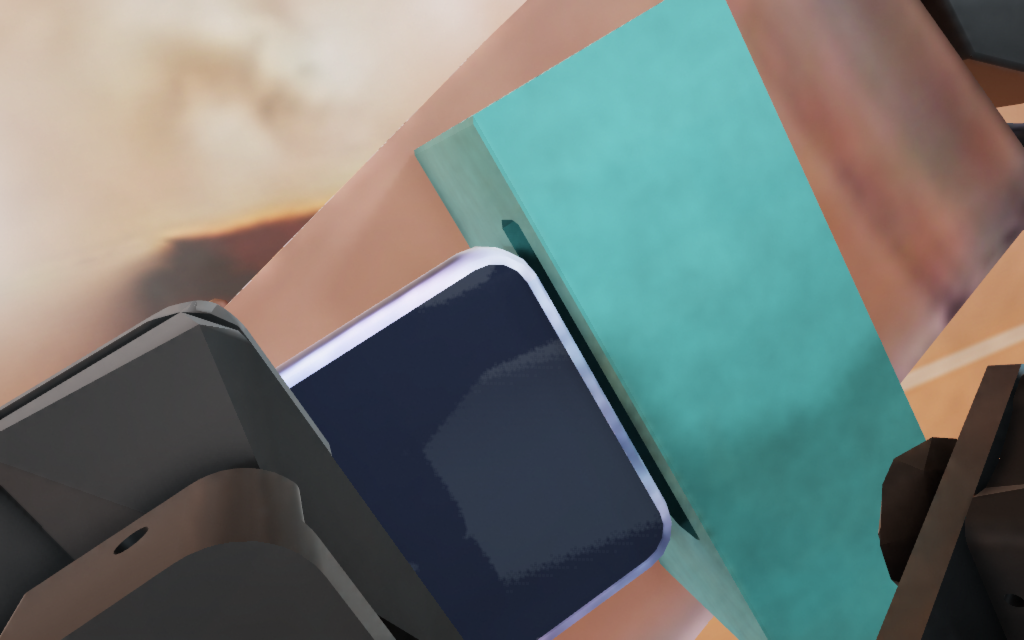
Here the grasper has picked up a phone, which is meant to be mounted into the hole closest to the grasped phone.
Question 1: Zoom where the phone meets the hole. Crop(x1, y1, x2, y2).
crop(240, 90, 790, 640)
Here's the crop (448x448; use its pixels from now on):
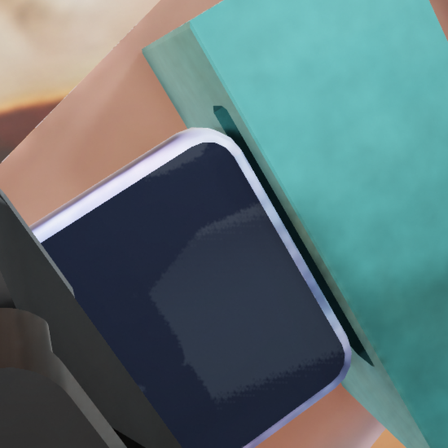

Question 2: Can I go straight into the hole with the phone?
Not yet. Twist the phone 2° counterclockwise, as seen from its tail end. Then slide it straight in.

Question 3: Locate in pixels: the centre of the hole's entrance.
(295, 240)

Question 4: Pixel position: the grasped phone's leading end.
(291, 244)

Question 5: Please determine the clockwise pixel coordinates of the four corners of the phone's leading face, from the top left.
(219, 128), (233, 132), (359, 353), (338, 336)

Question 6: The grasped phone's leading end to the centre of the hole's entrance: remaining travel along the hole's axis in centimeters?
0.1 cm

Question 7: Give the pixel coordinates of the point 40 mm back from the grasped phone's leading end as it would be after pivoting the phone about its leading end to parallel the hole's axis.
(156, 337)

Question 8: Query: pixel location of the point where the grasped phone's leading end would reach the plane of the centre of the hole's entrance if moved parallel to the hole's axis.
(295, 241)
